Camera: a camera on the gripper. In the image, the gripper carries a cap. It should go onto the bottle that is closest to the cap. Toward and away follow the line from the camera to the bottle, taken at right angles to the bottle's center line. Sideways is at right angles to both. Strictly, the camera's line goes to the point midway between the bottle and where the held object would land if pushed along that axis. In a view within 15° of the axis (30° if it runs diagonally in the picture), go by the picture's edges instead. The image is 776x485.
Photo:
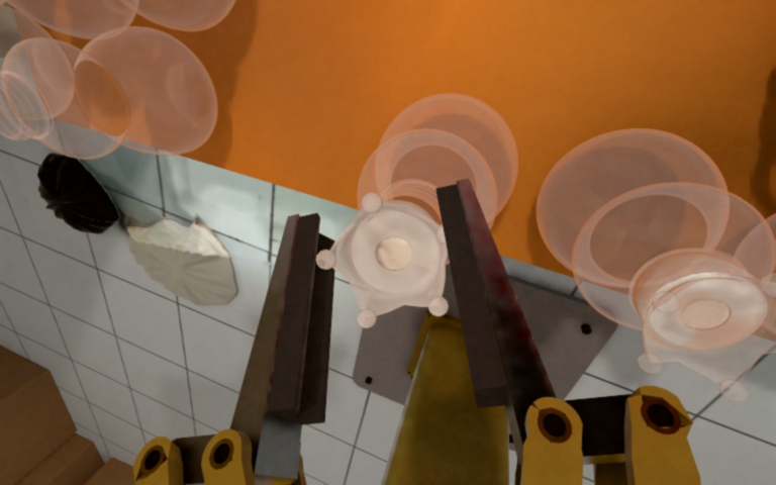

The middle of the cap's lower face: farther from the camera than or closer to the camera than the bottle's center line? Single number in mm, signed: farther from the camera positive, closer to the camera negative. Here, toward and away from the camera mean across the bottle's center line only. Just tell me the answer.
4.6
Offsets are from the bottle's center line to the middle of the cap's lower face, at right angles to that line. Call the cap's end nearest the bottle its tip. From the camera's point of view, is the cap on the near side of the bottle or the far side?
The far side.
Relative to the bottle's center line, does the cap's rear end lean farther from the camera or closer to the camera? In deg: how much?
closer, 14 degrees
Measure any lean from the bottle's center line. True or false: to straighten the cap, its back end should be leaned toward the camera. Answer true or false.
false
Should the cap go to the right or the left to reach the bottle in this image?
The right
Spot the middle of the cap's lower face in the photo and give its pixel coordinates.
(397, 243)
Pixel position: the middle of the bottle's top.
(406, 230)
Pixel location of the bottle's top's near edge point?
(426, 198)
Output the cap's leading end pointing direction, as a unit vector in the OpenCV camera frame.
[0.13, -0.29, 0.95]
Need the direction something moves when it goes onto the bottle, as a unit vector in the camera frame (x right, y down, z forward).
[0.30, -0.44, 0.85]
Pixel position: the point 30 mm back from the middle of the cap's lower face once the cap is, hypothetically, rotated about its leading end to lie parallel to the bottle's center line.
(375, 278)
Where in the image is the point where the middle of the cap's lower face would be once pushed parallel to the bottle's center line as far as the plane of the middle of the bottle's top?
(400, 237)
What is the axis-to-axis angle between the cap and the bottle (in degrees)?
14 degrees
